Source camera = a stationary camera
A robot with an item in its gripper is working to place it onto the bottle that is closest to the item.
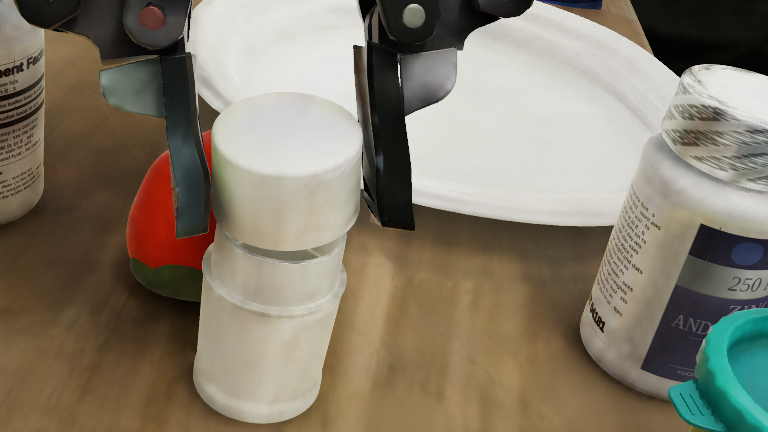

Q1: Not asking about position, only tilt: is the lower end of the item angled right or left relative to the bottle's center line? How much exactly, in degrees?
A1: right, 6°
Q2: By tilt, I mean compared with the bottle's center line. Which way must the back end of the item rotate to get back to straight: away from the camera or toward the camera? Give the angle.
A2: Away from the camera, 6°
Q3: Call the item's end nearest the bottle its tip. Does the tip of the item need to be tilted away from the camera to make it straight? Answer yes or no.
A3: no
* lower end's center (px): (286, 203)
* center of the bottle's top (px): (282, 224)
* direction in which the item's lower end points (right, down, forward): [-0.07, 0.79, 0.61]
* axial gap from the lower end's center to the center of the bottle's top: 5 mm
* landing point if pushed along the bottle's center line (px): (283, 223)
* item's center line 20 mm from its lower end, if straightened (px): (298, 124)
